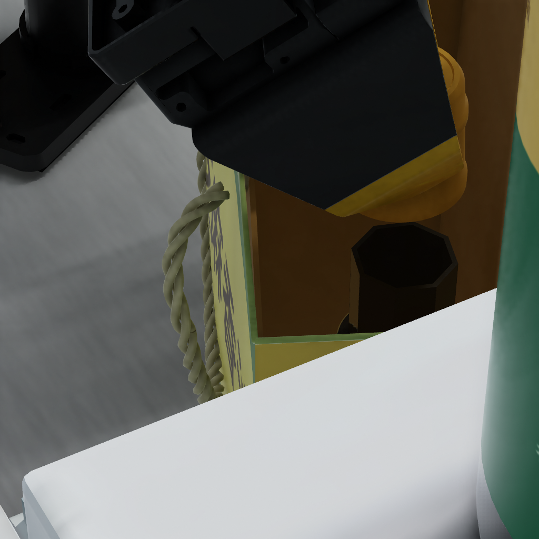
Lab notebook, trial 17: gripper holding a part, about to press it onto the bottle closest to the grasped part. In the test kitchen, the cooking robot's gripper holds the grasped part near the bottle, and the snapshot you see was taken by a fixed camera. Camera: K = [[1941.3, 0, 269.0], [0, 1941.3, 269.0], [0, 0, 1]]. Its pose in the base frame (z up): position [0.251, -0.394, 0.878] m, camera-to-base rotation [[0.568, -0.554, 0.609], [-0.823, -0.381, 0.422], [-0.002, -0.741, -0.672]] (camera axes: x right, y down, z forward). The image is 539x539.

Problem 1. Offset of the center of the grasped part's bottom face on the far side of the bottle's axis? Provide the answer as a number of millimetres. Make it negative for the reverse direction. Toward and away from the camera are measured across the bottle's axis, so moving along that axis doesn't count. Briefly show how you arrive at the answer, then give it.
Leading end at (401, 179), bottle at (404, 255)
Gap along the axis ≈ 20.3 mm
Pushed straight on, it lands at (398, 238)
Its miss has a component of 16.8 px further from the camera
Scale that way ≈ 2.5 px/mm
Offset = 16.8 / 2.5 = 6.7 mm
=> 6.7
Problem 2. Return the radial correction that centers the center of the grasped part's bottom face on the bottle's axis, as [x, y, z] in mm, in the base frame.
[-4.9, -5.0, 0.0]
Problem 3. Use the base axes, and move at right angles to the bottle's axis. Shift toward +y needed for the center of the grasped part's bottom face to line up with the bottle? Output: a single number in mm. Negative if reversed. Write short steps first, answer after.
Move to the right ≈ 2.0 mm, along [0.49, -0.87, 0.00]
Move further from the camera ≈ -6.7 mm, along [0.87, 0.49, 0.00]
y: 2.0 × -0.87 + -6.7 × 0.49 = -5.0 mm
=> -5.0
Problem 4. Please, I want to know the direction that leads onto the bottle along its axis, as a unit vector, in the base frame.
[0.00, 0.00, -1.00]
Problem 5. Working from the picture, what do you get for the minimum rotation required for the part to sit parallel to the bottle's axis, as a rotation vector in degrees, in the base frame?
[2, 2, 0]
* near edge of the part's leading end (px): (398, 222)
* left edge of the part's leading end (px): (336, 178)
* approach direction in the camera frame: [0.00, 0.74, 0.67]
